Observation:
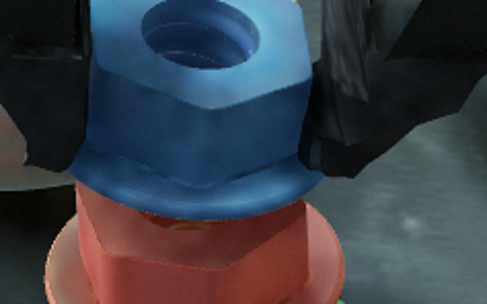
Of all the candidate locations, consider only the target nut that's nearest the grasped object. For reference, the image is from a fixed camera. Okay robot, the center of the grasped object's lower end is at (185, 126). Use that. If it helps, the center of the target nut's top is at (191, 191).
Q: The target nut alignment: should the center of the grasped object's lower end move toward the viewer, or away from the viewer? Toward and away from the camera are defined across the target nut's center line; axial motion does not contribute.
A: toward
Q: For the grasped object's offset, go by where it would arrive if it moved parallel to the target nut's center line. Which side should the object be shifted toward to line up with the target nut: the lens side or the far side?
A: the lens side
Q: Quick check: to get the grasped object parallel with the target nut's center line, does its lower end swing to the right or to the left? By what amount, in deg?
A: 9.7° right
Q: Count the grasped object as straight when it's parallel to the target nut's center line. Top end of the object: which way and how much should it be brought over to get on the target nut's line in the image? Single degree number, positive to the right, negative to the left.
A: -9.7°
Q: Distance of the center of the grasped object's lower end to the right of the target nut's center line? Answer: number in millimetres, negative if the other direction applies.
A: 0
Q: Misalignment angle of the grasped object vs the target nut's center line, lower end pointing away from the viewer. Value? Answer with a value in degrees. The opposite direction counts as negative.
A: -0.9
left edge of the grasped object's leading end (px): (32, 114)
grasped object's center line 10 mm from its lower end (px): (197, 55)
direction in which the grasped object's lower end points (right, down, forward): [-0.08, 0.78, 0.62]
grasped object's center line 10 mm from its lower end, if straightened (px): (181, 56)
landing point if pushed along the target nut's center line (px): (188, 182)
